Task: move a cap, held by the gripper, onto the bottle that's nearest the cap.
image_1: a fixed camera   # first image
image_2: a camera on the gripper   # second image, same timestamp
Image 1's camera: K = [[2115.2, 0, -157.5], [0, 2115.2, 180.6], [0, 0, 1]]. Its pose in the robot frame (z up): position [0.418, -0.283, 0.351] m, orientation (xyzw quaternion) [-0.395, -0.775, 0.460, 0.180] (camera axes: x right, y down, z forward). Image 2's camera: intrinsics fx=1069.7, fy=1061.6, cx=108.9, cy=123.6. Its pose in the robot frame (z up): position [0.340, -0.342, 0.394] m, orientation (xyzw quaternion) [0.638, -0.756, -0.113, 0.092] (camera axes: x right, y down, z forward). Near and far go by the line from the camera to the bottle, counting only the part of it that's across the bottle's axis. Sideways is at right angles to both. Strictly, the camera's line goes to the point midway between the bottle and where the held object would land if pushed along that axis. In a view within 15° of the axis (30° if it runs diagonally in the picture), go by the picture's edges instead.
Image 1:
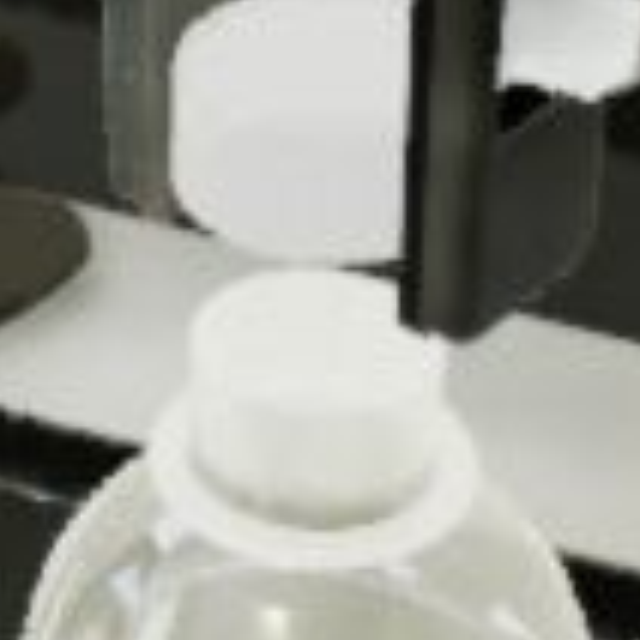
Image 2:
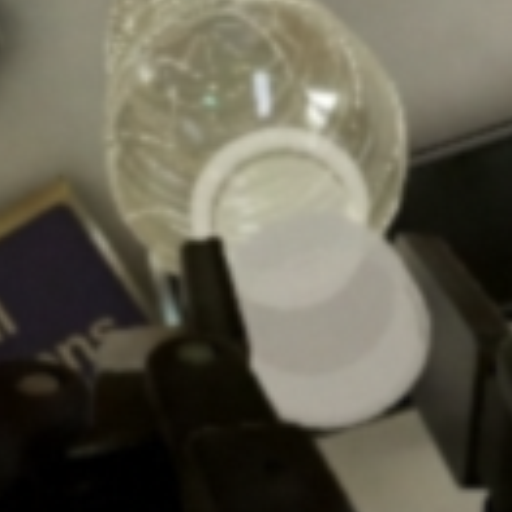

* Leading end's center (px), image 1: [331, 177]
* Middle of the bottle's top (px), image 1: [315, 336]
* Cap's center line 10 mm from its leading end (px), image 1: [334, 83]
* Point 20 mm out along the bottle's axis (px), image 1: [322, 158]
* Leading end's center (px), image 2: [312, 300]
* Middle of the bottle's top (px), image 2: [292, 244]
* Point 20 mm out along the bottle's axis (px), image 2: [313, 297]
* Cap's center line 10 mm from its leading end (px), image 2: [324, 331]
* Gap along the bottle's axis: 16.7 mm
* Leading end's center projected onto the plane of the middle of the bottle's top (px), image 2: [294, 256]
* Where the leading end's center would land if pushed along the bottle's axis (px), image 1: [325, 324]
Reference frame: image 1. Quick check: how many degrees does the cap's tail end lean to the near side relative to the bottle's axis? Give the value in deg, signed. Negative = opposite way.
0
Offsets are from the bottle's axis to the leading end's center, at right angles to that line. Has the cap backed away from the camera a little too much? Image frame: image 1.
Yes
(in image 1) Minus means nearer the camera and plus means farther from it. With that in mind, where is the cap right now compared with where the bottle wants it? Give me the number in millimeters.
+2.1 mm
